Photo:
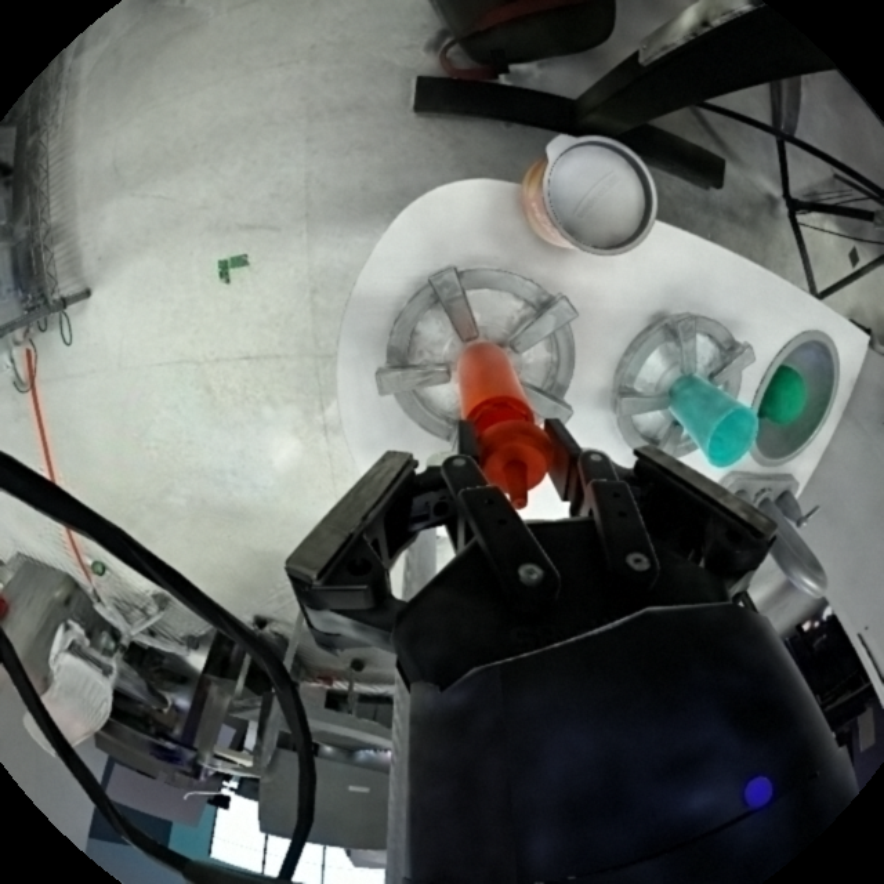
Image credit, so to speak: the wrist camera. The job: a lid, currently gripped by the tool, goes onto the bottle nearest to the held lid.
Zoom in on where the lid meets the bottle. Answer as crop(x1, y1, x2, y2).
crop(400, 350, 580, 530)
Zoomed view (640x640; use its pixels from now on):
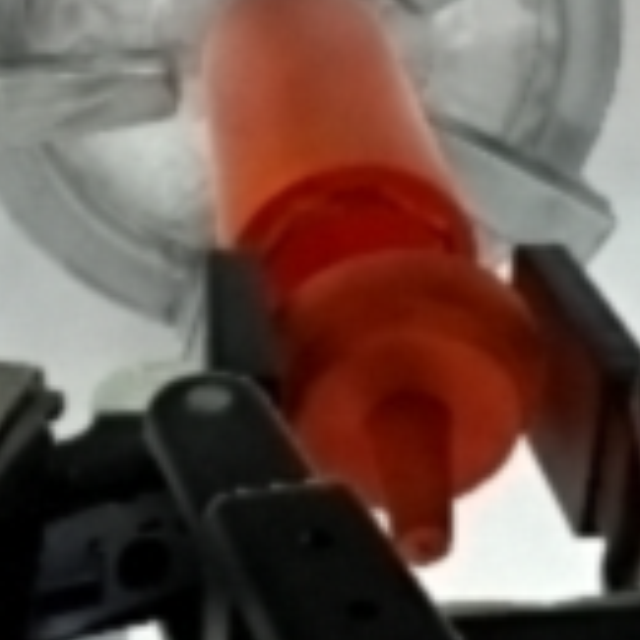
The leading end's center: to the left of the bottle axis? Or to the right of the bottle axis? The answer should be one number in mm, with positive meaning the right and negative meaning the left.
2.2
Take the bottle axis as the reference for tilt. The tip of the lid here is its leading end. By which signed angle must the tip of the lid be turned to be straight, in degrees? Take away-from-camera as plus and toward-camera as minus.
+3°
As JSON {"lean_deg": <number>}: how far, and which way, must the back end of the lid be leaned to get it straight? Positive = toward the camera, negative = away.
{"lean_deg": 3}
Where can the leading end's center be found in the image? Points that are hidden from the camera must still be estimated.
(396, 365)
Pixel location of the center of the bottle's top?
(357, 292)
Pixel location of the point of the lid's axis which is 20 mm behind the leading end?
(420, 475)
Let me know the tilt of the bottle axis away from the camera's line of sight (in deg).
32
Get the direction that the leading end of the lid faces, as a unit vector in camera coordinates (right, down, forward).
[0.01, -0.59, 0.81]
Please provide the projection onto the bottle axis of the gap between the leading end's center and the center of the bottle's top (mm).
18.1
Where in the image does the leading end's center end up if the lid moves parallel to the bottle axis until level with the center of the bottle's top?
(373, 290)
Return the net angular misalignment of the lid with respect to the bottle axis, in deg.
4
